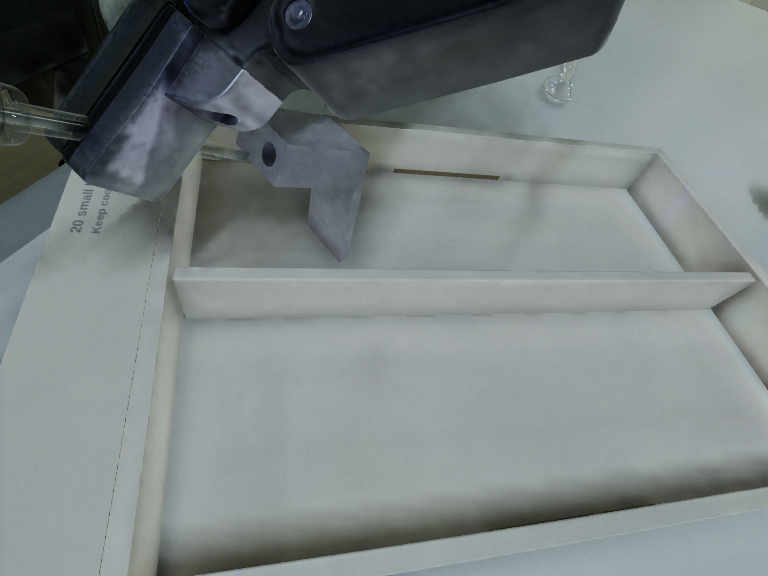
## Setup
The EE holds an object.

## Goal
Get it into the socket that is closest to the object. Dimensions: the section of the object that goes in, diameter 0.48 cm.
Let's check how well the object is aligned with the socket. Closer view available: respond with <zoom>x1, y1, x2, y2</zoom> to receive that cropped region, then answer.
<zoom>150, 90, 290, 230</zoom>
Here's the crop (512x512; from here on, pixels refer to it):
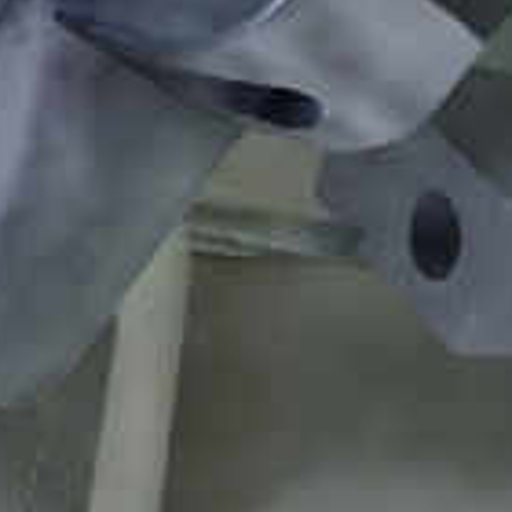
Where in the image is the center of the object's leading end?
(358, 243)
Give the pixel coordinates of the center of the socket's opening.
(434, 235)
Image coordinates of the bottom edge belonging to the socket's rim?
(434, 281)
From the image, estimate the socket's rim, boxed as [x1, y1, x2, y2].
[409, 189, 460, 280]
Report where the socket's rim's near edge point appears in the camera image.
(460, 237)
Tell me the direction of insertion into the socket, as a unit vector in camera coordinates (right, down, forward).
[0.67, -0.14, 0.73]
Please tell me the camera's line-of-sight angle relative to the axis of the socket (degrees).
55.8
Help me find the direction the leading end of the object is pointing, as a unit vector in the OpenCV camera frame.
[0.36, -0.16, 0.92]
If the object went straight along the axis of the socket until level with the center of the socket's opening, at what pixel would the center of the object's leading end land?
(402, 246)
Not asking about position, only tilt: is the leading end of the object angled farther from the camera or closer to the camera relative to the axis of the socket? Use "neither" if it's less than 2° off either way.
Farther
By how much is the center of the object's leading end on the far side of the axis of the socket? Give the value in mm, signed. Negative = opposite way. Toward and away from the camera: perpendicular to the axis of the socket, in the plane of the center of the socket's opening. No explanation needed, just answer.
4.7
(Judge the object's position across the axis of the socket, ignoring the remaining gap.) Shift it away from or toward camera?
Toward
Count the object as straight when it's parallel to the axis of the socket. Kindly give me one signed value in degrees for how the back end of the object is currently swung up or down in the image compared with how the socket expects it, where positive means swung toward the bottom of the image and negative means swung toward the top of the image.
-3.1°
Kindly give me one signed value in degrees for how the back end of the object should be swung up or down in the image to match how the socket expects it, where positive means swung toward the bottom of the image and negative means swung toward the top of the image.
+3.1°
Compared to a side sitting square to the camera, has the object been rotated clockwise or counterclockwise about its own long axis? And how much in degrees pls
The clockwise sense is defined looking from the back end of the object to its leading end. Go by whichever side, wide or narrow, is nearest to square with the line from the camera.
25.0° clockwise
